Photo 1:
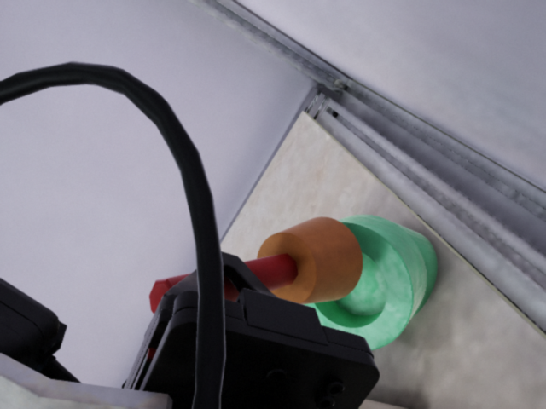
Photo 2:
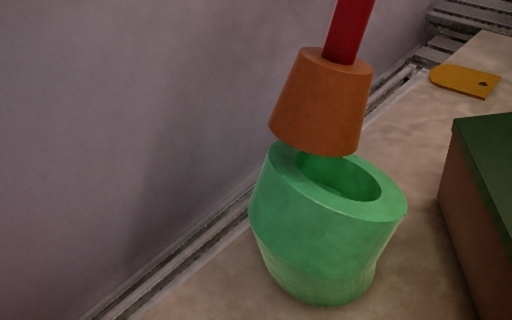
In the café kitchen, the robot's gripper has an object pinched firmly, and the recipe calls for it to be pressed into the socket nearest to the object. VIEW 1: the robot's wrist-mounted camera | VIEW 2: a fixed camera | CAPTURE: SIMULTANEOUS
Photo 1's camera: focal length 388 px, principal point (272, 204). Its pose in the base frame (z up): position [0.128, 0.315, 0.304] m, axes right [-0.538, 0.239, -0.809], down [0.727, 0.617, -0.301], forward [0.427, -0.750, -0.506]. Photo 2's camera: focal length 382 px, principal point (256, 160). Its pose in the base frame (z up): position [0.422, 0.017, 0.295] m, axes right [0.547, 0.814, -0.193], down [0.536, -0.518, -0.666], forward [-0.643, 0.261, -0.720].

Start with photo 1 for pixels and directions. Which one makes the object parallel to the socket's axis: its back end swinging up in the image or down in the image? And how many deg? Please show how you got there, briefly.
Leading end at (323, 258)
50 mm back along its center line: (286, 268)
If it were straight, that would be at (291, 275)
The difference has a component of 5.9 px up in the image
At about 1.48 px/mm, that's 5.9 / 1.48 = 4.0 mm
Its back end leans asin(4.0 / 50) = 5° that way, so its leading end points down in the image
So: down, 5°
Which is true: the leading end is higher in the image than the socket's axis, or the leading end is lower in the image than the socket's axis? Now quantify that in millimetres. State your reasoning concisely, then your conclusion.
Leading end at (323, 258), socket at (345, 287)
Gap along the axis ≈ 24.9 mm
Pushed straight in, it lands at (336, 251)
Its miss has a component of 33.9 px up in the image
Scale that way ≈ 1.19 px/mm
Offset = 33.9 / 1.19 = 28.5 mm
So: higher, 28.5 mm
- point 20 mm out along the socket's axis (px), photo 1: (335, 294)
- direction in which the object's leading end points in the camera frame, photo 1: [0.59, -0.02, 0.80]
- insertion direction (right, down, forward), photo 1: [0.53, -0.10, 0.84]
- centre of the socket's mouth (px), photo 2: (337, 173)
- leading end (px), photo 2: (312, 132)
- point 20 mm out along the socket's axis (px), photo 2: (349, 149)
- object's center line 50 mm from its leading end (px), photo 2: (335, 62)
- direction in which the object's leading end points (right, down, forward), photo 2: [-0.21, 0.84, 0.51]
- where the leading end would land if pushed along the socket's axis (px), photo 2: (299, 162)
